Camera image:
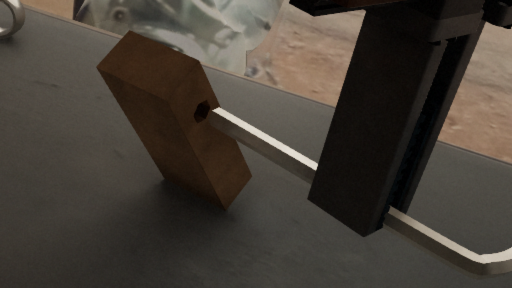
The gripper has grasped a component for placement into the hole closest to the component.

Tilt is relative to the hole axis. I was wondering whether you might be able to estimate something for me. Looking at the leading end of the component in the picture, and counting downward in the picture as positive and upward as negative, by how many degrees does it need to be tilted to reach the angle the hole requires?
+4.3°
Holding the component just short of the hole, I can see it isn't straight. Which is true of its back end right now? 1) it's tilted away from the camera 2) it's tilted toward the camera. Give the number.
2
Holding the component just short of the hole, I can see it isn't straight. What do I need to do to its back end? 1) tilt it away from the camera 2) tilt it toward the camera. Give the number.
1
